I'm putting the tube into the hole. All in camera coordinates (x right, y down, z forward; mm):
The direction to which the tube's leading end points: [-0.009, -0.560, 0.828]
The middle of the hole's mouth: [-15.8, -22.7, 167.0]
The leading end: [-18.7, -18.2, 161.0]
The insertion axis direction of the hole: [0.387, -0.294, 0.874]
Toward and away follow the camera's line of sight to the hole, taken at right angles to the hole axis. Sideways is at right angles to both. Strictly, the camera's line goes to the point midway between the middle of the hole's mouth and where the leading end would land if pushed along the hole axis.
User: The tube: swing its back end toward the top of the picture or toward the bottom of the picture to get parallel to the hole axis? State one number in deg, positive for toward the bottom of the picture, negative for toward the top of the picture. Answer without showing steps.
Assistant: -23.1
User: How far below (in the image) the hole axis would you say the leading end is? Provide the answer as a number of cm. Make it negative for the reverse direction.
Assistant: 0.2
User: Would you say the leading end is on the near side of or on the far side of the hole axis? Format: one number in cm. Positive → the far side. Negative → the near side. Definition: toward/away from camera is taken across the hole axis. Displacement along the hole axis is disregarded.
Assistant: 0.1
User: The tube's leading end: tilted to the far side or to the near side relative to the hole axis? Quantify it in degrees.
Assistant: Far side, 15.7 degrees
